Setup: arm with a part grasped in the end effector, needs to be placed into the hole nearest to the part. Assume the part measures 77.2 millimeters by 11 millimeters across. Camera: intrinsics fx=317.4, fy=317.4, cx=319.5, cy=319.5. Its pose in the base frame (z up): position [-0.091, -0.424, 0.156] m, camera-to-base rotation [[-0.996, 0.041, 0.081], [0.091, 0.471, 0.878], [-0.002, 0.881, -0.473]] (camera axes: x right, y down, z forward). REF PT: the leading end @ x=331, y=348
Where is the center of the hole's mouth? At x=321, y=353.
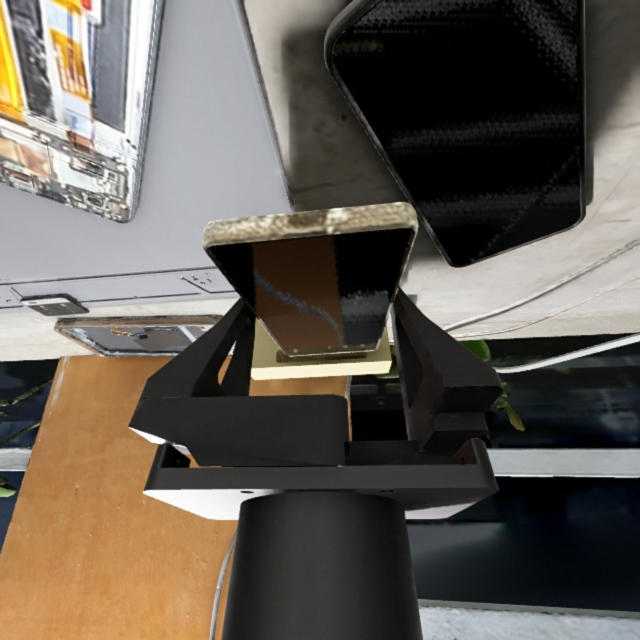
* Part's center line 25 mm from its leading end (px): x=329, y=339
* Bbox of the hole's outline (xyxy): [276, 344, 367, 363]
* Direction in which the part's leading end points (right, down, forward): [0.08, 0.34, 0.94]
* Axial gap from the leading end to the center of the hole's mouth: 0.0081 m
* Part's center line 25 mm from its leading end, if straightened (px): x=329, y=335
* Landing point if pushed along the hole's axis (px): x=331, y=351

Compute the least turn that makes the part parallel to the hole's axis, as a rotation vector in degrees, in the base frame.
[8, 0, 0]

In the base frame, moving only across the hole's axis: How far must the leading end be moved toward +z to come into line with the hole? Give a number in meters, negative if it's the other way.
0.0016

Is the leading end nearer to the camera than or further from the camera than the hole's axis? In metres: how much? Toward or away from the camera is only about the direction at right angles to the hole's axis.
0.0000 m

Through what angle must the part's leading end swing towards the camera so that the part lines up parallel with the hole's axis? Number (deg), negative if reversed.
8

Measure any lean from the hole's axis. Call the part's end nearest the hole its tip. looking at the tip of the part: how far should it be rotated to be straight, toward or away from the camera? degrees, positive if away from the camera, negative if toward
-8°

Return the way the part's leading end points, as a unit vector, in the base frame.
[0.01, 0.99, -0.14]
